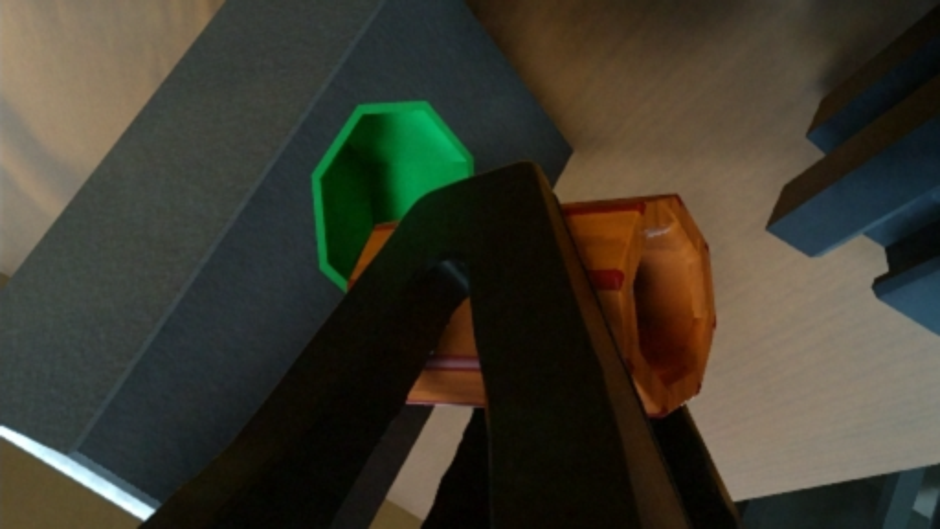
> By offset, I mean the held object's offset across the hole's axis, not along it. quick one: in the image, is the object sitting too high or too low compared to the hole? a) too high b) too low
b
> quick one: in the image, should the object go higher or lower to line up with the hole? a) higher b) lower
a
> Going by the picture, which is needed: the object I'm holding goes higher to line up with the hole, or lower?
higher
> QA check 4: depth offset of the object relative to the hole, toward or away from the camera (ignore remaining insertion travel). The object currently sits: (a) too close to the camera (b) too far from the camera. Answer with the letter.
a
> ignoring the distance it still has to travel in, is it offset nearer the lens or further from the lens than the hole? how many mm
nearer the lens, 0.8 mm
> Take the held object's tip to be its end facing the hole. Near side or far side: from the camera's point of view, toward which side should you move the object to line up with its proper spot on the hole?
Far side
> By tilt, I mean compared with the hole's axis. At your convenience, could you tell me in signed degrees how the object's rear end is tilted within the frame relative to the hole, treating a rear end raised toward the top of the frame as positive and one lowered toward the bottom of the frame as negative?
+6°
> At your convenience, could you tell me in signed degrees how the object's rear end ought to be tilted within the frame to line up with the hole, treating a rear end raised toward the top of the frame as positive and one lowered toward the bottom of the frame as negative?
-6°
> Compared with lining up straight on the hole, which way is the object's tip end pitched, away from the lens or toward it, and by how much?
Toward the lens, 8°
